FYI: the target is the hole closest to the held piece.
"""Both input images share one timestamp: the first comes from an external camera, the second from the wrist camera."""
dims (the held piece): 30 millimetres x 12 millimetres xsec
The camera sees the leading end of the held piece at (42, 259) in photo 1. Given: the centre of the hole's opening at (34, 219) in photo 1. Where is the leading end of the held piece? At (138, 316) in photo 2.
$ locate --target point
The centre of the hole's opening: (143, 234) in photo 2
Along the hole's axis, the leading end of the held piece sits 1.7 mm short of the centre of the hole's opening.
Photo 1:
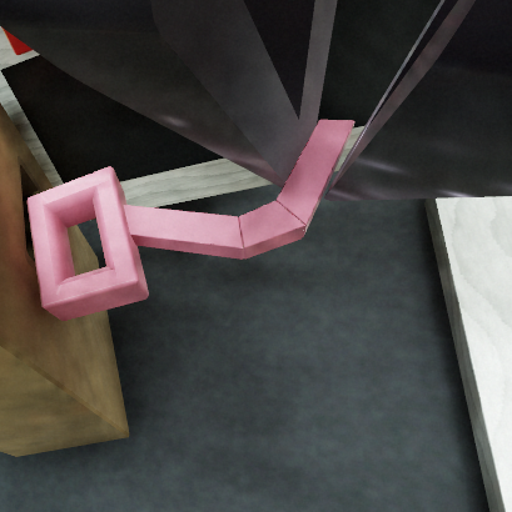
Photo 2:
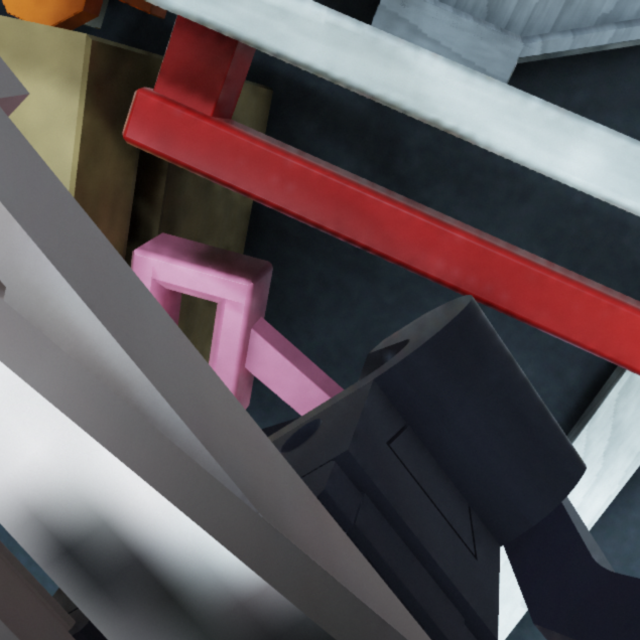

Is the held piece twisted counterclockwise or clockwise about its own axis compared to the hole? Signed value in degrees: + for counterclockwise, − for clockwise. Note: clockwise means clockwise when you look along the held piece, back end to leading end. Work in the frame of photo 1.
+9
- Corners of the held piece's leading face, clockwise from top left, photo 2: (130, 247), (159, 229), (144, 375), (116, 401)
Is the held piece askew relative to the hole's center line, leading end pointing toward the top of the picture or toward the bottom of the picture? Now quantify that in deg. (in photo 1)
1° up
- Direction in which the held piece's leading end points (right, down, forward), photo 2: [-0.95, -0.28, 0.14]
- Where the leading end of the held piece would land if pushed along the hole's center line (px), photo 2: (129, 314)
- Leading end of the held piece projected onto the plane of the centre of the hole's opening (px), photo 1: (36, 261)
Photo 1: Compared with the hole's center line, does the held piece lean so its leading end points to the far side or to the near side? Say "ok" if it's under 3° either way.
ok
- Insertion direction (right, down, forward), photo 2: [-0.95, -0.26, 0.16]
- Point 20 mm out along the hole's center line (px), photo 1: (106, 191)
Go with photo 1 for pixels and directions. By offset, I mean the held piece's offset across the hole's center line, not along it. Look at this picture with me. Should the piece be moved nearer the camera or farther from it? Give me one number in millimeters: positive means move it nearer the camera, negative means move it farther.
-10.6 mm
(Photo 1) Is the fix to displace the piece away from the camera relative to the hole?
Yes
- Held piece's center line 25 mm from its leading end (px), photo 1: (144, 226)
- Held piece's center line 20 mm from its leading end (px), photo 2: (241, 346)
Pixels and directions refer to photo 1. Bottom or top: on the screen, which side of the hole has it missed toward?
bottom
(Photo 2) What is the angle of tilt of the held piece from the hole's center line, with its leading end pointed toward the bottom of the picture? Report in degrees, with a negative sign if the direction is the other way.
-1
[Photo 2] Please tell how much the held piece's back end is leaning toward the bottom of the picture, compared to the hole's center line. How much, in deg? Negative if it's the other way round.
+1
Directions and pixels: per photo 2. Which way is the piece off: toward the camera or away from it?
Away from the camera, 2.4 mm.
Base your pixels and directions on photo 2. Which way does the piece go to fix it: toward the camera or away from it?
Toward the camera, 2.4 mm.
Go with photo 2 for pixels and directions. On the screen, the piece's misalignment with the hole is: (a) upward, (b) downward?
(b) downward
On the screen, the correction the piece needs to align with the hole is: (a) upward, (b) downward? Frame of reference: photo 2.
(a) upward
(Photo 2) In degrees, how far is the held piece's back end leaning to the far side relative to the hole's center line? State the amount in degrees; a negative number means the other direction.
+1
